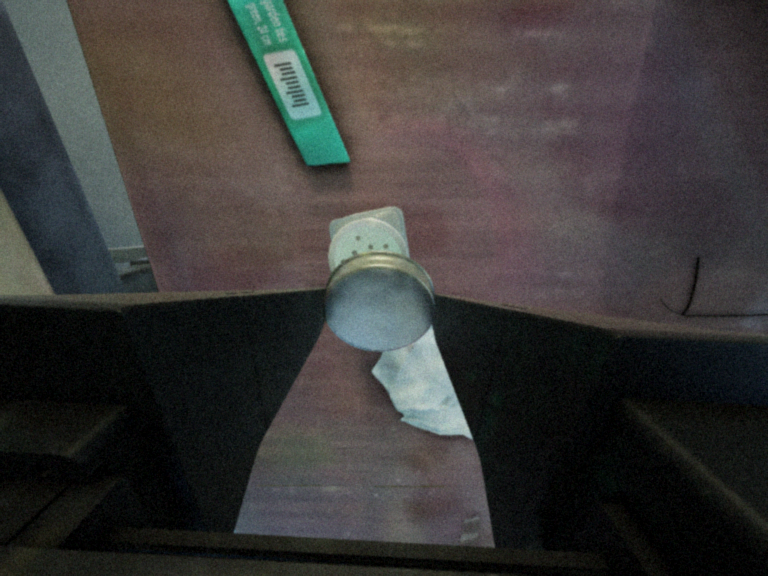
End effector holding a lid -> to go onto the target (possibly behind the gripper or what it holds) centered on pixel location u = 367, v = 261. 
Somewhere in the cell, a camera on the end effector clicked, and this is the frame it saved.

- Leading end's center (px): [380, 298]
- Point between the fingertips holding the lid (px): [385, 300]
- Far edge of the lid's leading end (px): [369, 335]
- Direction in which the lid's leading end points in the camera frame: [0.02, -0.57, 0.82]
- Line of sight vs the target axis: 13 degrees
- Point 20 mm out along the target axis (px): [363, 272]
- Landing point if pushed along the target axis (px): [381, 283]
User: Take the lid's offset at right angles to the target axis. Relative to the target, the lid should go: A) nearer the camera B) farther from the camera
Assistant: A
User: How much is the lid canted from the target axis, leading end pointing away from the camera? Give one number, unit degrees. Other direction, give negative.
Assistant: -16
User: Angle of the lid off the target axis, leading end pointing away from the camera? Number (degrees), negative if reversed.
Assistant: -16
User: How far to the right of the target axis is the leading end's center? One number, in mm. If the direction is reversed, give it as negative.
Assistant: 9
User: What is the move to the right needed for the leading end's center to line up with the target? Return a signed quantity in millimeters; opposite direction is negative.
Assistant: -9
